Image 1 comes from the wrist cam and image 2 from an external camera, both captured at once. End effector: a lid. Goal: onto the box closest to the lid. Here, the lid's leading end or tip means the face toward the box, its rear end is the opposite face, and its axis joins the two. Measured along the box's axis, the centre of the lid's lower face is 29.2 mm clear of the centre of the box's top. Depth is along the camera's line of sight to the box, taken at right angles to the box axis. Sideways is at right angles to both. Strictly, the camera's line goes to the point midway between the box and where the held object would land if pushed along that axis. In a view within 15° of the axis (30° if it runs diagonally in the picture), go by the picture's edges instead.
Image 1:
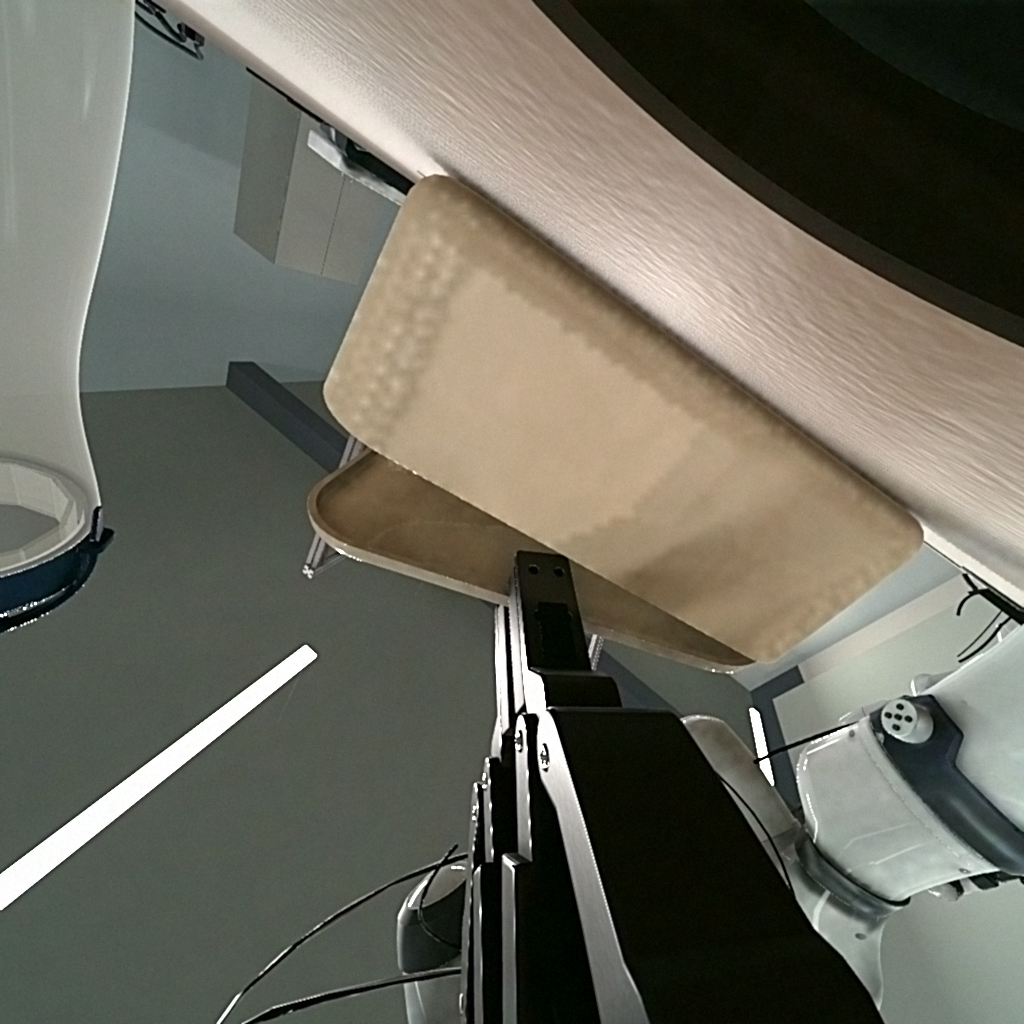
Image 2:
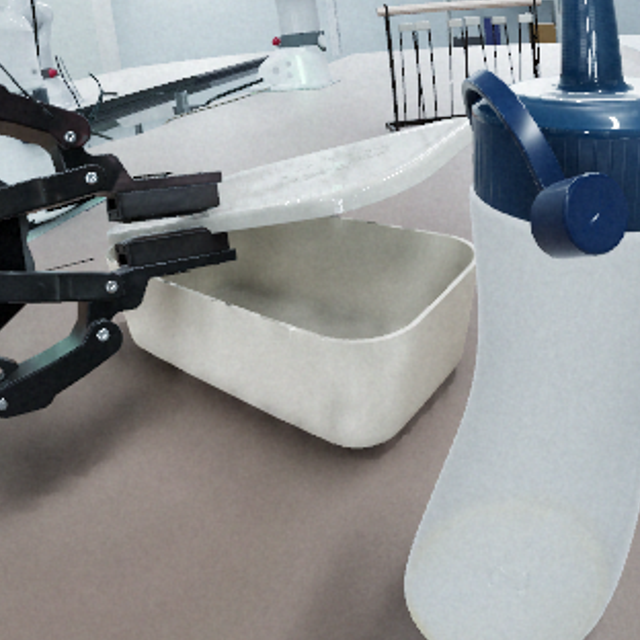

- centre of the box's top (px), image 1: (577, 483)
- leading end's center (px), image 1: (545, 520)
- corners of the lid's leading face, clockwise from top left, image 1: (265, 519), (402, 423), (697, 520), (797, 688)
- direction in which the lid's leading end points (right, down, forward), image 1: [0.28, -0.82, -0.50]
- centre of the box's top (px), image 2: (277, 250)
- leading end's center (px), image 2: (279, 191)
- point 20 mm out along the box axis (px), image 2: (273, 214)
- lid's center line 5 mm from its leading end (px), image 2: (276, 182)
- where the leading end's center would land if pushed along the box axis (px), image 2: (285, 243)
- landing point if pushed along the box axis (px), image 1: (580, 476)

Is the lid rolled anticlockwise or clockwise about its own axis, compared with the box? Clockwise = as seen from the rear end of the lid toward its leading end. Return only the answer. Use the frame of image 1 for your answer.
anticlockwise

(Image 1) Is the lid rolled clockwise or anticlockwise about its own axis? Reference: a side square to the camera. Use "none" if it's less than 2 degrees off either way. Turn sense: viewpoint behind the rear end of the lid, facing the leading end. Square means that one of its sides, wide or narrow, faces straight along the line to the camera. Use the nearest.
clockwise

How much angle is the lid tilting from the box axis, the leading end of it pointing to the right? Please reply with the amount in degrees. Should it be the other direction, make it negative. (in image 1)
-15

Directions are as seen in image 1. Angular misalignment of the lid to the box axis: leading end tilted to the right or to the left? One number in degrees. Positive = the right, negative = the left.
-15

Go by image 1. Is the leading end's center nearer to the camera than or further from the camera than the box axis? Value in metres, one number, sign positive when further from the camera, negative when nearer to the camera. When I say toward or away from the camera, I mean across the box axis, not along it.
+0.0098

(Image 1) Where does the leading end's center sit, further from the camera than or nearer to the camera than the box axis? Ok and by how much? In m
0.0098 m further

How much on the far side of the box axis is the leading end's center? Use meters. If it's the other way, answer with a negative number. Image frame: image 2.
+0.0086

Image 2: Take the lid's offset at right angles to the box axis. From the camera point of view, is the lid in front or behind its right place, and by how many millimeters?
Behind, 8.6 mm

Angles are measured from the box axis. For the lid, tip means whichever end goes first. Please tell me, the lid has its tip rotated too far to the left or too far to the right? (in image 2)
Too far to the right.
